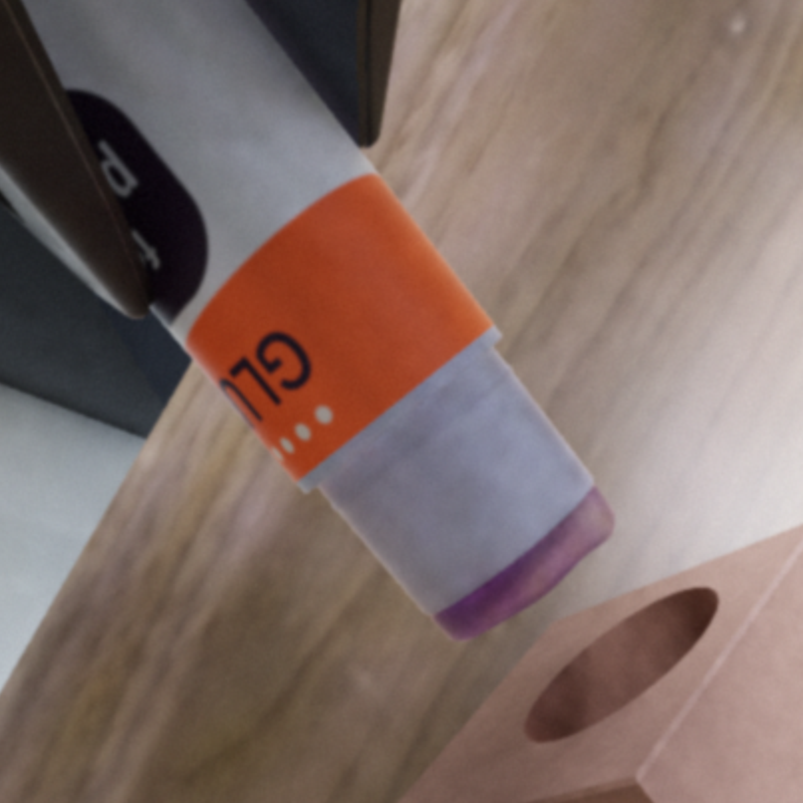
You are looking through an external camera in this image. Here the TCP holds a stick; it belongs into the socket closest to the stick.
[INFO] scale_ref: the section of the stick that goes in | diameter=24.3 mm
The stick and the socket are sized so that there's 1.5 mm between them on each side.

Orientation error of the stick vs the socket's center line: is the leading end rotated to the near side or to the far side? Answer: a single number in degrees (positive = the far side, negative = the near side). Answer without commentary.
-3

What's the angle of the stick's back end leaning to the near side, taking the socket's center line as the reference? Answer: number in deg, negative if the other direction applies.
-3

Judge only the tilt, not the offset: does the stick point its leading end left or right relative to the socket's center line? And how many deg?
Right, 1 degree

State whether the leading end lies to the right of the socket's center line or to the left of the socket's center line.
Left
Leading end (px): (541, 584)
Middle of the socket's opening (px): (619, 662)
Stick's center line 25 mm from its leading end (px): (399, 407)
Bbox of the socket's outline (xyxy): [524, 587, 718, 742]
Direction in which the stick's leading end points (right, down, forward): [0.61, 0.77, 0.21]
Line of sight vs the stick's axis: 81 degrees
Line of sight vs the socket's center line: 73 degrees
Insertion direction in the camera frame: [0.59, 0.77, 0.26]
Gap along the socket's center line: 13 mm
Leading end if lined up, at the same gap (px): (552, 575)
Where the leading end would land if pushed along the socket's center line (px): (608, 672)
